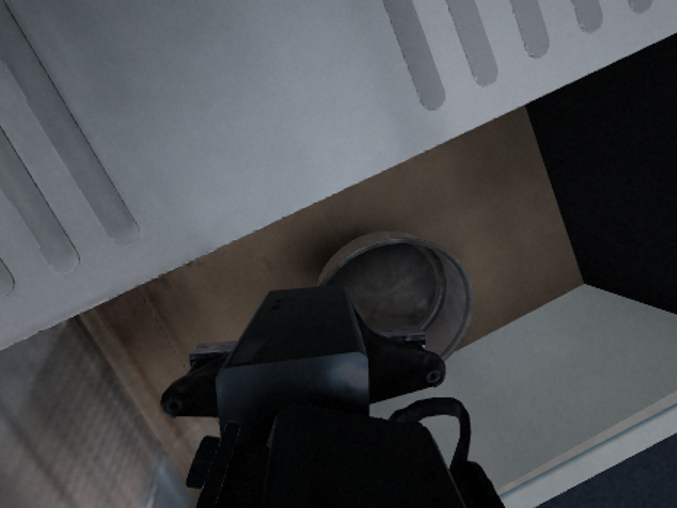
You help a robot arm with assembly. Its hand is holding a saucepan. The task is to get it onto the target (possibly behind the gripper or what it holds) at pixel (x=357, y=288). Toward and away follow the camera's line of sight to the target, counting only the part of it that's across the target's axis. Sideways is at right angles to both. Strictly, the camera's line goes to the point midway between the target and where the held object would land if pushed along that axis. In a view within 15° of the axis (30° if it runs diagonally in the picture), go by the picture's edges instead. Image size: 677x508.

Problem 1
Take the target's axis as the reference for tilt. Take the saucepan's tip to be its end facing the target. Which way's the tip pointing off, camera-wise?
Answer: Toward the camera.

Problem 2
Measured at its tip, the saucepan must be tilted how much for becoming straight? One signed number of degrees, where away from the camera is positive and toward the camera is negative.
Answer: +11°

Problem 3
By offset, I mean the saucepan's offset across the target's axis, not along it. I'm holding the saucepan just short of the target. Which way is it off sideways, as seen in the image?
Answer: Right.
